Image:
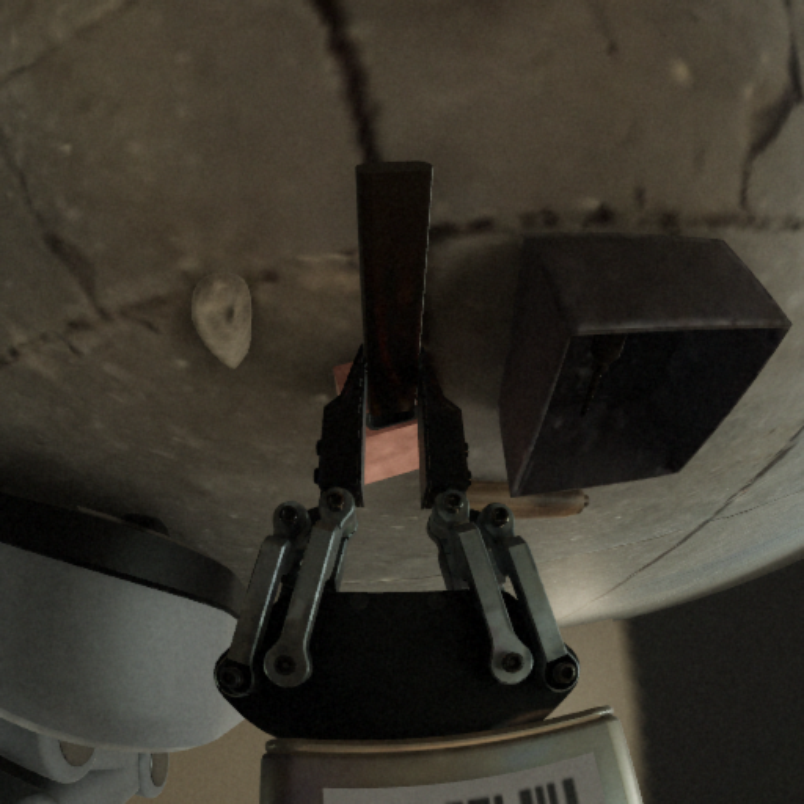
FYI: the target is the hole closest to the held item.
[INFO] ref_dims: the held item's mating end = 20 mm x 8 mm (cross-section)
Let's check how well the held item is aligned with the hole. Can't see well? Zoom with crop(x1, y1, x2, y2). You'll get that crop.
crop(270, 240, 520, 490)
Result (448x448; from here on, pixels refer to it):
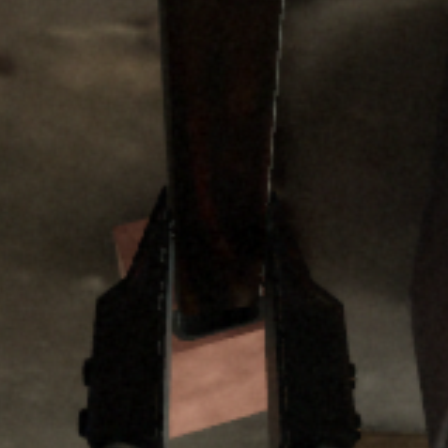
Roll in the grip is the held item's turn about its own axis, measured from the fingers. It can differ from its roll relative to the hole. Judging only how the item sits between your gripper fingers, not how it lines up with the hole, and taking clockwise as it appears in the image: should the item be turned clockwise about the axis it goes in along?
Yes
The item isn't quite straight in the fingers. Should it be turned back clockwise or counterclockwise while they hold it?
It should be turned back clockwise, 11 degrees.
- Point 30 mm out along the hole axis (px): (218, 236)
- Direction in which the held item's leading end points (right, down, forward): [-0.03, 0.61, 0.79]
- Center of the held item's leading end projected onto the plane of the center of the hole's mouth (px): (218, 328)
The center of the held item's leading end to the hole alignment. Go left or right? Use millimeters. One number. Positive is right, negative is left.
0.2
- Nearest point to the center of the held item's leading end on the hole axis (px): (218, 282)
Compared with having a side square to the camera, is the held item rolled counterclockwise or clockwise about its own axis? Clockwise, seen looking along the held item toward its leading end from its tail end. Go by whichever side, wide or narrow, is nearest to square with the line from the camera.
Counterclockwise
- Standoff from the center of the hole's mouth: 13.3 mm
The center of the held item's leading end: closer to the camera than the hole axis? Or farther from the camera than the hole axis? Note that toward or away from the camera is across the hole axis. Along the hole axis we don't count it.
Closer
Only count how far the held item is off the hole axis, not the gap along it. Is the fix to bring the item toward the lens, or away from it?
Away from the lens, 4.2 mm.
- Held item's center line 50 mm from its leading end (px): (219, 130)
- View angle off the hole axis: 35 degrees
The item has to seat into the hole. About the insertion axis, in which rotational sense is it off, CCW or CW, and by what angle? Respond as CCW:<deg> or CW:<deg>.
CW:6
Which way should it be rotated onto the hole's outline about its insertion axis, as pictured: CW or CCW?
CCW
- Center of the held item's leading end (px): (218, 297)
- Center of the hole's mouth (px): (218, 314)
